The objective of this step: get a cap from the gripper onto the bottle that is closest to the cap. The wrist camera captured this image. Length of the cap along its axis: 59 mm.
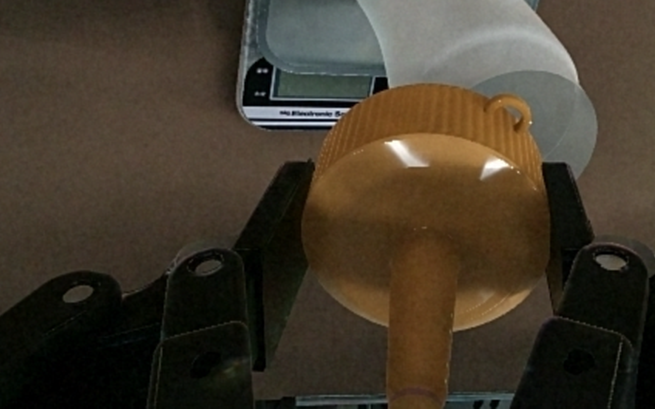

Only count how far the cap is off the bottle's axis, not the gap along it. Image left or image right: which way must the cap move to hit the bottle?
Image right

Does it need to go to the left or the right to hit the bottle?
right

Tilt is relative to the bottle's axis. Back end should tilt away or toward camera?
away

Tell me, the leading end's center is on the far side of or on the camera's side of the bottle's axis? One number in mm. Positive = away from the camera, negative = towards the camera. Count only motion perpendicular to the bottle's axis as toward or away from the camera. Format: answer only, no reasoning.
-9

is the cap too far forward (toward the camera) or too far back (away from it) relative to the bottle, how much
too far forward, 9 mm

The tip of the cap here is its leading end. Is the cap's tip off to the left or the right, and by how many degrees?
The right, 13°

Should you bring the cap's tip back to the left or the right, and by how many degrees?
The left, 13°
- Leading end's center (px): (430, 180)
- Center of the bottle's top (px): (495, 116)
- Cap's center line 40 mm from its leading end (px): (419, 341)
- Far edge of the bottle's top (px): (517, 180)
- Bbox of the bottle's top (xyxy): [404, 37, 578, 189]
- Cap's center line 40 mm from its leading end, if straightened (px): (477, 342)
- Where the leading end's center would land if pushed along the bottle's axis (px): (413, 123)
